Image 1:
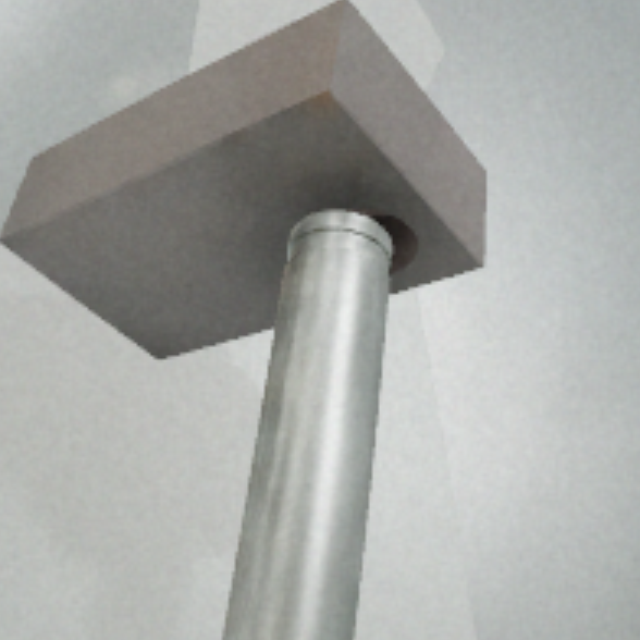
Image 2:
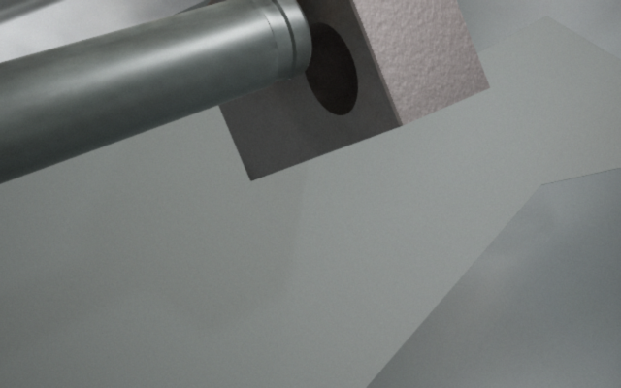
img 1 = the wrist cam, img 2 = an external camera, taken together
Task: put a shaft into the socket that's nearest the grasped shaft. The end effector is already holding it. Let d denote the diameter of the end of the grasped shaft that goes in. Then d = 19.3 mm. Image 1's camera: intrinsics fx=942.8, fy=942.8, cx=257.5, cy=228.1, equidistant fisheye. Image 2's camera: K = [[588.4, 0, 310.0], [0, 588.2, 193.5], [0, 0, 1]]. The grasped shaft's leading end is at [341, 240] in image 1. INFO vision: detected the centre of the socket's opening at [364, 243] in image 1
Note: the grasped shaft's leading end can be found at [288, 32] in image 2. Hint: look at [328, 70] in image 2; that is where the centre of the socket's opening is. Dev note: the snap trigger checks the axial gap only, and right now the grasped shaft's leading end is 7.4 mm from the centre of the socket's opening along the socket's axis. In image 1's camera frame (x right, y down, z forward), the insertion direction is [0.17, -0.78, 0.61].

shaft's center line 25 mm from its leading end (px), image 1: [327, 355]
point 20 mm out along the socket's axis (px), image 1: [353, 327]
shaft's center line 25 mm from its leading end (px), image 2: [185, 64]
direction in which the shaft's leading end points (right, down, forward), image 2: [0.81, -0.38, 0.44]
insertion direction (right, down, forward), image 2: [0.82, -0.38, 0.43]
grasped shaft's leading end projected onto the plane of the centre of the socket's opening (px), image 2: [315, 23]
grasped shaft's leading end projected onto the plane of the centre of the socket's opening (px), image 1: [345, 209]
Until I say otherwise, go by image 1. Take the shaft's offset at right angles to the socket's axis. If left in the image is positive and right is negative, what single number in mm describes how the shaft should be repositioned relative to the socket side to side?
-4.5 mm
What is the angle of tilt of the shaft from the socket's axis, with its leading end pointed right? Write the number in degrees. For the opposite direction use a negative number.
-1.0
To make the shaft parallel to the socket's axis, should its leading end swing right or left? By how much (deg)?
1.0° right
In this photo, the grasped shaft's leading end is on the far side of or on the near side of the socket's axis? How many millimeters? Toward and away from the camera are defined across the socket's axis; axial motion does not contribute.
9.7 mm to the near side
